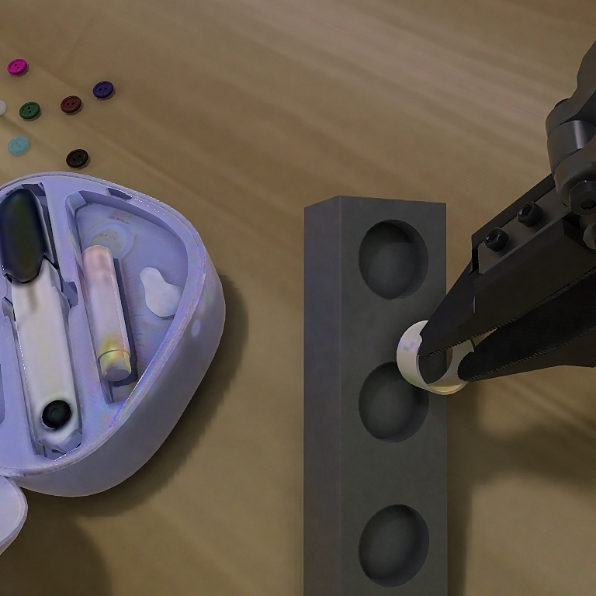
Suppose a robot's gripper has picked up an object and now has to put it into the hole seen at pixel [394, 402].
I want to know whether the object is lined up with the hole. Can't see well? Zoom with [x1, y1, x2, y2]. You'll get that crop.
[320, 270, 580, 530]
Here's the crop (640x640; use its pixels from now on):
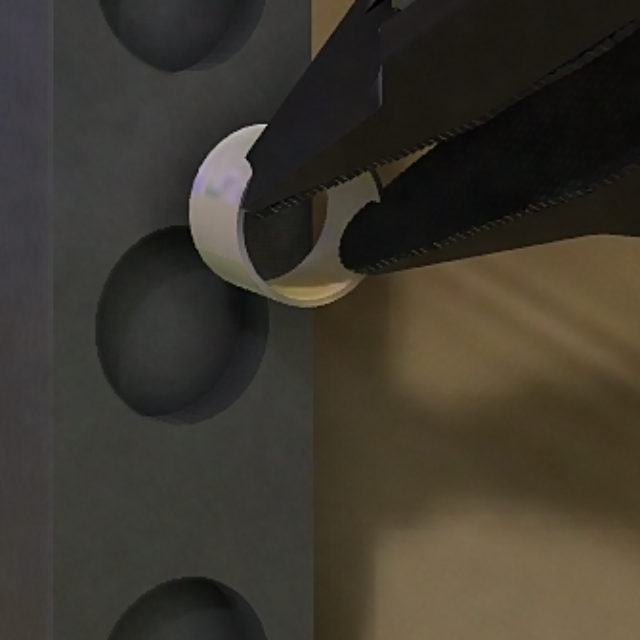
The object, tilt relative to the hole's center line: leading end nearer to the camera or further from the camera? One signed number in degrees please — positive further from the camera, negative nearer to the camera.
+1
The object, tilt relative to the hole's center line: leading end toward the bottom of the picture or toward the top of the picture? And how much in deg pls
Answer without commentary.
6 deg up
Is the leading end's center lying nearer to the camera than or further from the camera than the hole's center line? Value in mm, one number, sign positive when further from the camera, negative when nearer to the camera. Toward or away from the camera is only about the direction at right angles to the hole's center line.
+5.2
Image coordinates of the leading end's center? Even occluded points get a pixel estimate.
x=262, y=206
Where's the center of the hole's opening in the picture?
x=184, y=324
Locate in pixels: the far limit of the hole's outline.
x=268, y=337
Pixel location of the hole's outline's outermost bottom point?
x=169, y=425
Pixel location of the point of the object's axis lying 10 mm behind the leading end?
x=308, y=219
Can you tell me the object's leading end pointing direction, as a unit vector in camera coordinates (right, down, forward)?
[-0.35, -0.08, 0.93]
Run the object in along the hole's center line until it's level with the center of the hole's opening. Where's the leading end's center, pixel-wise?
x=239, y=204
